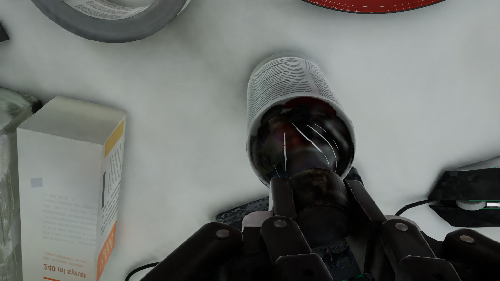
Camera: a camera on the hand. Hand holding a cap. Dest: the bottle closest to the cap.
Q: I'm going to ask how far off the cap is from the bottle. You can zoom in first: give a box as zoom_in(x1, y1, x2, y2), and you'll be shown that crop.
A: zoom_in(260, 150, 380, 270)
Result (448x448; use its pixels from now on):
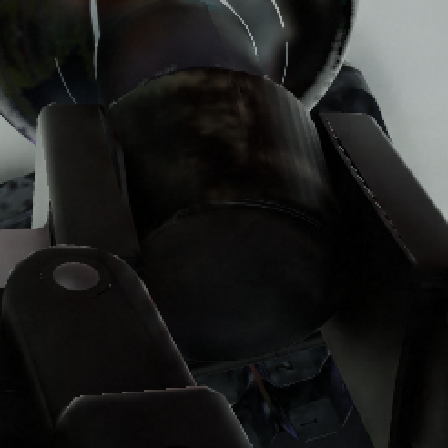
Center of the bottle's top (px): (196, 144)
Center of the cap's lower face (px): (200, 153)
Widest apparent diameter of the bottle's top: 184 px
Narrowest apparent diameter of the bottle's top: 149 px
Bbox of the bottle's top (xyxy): [104, 66, 288, 217]
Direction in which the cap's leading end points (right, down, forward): [-0.01, -0.59, 0.80]
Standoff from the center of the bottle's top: 0.55 cm
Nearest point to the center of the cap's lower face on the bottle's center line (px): (203, 171)
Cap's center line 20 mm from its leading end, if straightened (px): (230, 264)

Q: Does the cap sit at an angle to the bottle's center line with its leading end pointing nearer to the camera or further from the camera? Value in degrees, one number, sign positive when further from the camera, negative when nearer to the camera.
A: -9

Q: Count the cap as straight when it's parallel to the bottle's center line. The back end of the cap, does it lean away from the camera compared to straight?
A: Yes

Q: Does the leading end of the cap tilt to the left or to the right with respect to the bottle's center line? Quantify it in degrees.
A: Right, 2 degrees

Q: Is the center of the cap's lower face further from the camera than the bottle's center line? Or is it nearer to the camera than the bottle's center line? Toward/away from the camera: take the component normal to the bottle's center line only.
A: Nearer
